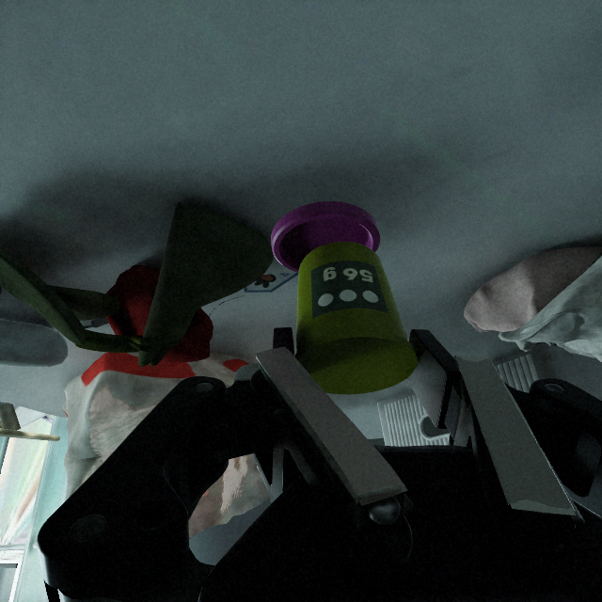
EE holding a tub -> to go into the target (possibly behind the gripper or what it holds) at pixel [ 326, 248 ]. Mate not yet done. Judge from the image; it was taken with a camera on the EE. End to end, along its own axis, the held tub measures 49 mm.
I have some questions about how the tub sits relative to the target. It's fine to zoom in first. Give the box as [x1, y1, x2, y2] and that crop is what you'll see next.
[190, 180, 470, 460]
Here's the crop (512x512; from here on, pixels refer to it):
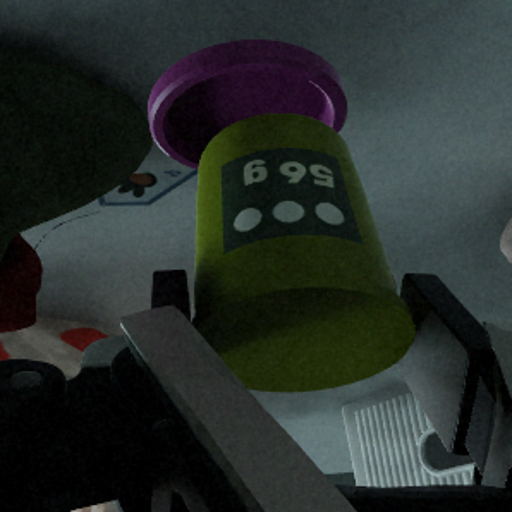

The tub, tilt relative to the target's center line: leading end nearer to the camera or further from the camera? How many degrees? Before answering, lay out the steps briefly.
Leading end at (273, 164)
30 mm back along its center line: (284, 267)
If it were straight, that would be at (285, 276)
The difference has a component of 7.6 px nearer to the camera
At about 1.82 px/mm, that's 7.6 / 1.82 = 4.2 mm
Its tail end leans asin(4.2 / 30) = 8° that way, so its leading end points further from the camera
Answer: Further, 8 degrees

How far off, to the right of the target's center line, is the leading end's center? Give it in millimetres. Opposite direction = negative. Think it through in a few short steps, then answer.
Leading end at (273, 164), target at (248, 125)
Gap along the axis ≈ 12.3 mm
Pushed straight in, it lands at (269, 122)
Its miss has a component of 21.3 px to the right
Scale that way ≈ 3.98 px/mm
Offset = 21.3 / 3.98 = 5.4 mm
Answer: 5.4
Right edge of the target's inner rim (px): (333, 116)
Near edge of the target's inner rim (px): (242, 71)
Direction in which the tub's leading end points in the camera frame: [-0.02, -0.81, 0.59]
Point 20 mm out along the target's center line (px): (254, 193)
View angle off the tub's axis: 50 degrees
